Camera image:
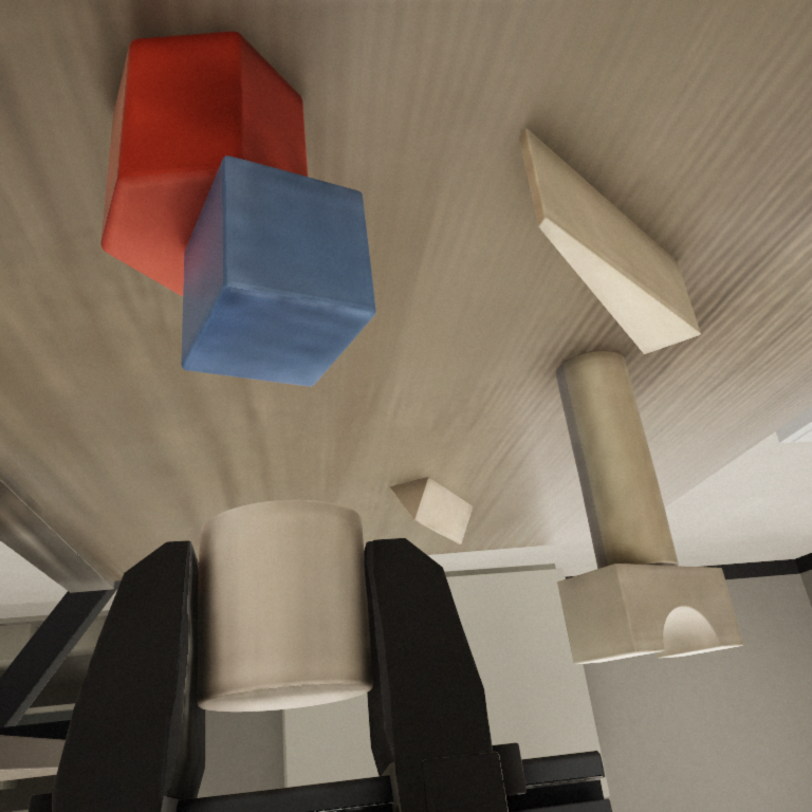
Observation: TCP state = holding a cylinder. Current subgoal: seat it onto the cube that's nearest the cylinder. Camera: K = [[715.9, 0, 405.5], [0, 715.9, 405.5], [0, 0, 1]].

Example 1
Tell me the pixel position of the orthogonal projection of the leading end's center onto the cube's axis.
(281, 506)
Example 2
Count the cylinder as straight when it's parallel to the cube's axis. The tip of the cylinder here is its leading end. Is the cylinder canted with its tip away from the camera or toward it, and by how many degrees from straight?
Tip away from the camera, 3°
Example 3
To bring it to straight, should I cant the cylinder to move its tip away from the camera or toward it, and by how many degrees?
Tip toward the camera, 3°
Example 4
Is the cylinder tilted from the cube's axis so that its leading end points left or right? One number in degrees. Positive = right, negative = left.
0
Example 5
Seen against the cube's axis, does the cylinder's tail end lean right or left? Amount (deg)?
0°
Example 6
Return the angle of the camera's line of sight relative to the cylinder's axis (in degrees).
71
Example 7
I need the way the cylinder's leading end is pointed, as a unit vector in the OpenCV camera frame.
[-0.11, -0.88, 0.47]
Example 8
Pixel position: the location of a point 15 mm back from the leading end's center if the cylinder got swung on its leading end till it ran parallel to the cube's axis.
(286, 611)
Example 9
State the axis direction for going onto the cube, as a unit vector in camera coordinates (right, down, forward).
[-0.11, -0.90, 0.43]
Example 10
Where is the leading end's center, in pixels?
(282, 528)
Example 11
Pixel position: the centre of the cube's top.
(275, 344)
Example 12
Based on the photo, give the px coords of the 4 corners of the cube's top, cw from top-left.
(224, 283), (379, 314), (314, 390), (179, 371)
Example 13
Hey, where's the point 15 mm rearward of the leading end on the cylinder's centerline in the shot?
(285, 610)
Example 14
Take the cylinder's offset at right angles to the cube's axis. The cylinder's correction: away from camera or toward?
Toward the camera.
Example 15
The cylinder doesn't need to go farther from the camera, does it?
No, it doesn't.
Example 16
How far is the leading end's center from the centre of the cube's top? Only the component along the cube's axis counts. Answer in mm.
32 mm
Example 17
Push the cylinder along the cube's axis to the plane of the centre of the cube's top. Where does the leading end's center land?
(277, 377)
